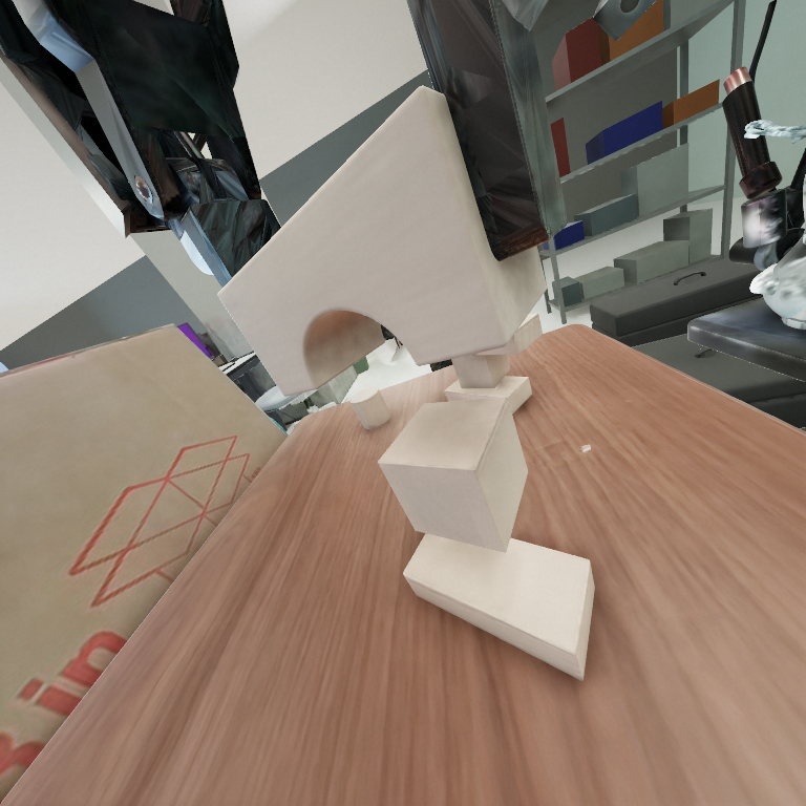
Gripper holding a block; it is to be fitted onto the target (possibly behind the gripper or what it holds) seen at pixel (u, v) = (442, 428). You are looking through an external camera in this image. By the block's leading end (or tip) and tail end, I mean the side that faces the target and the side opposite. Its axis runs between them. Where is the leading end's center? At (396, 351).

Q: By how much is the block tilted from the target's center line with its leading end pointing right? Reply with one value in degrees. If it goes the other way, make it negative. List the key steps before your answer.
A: Leading end at (396, 351)
20 mm back along its center line: (356, 265)
If it were straight, that would be at (358, 263)
The difference has a component of 2.6 px left
At about 4.81 px/mm, that's 2.6 / 4.81 = 0.5 mm
Its tail end leans asin(0.5 / 20) = 1° that way, so its leading end points right
Answer: 1

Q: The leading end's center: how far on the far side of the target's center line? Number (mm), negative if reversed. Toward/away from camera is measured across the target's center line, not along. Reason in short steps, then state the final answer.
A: Leading end at (396, 351), target at (442, 428)
Gap along the axis ≈ 26.1 mm
Pushed straight on, it lands at (433, 439)
Its miss has a component of 7.3 px closer to the camera
Scale that way ≈ 1.93 px/mm
Offset = 7.3 / 1.93 = 3.8 mm
Answer: -3.8

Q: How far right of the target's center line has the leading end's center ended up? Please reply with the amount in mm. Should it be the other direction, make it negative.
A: -3.5

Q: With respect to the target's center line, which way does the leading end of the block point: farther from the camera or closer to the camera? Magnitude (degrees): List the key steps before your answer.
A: If it were straight, the block would be seen about 76° from end-on
It's seen about 79° from end-on
Its tail end leans 79 - 76 = 3° farther from the camera, so its leading end points closer to the camera
Answer: closer, 3 degrees

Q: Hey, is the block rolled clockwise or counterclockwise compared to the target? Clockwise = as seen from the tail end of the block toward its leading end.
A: clockwise

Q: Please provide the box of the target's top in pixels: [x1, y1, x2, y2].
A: [374, 395, 508, 469]

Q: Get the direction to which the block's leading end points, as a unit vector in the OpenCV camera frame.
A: [0.41, 0.84, 0.35]

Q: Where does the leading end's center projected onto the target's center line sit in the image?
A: (408, 342)
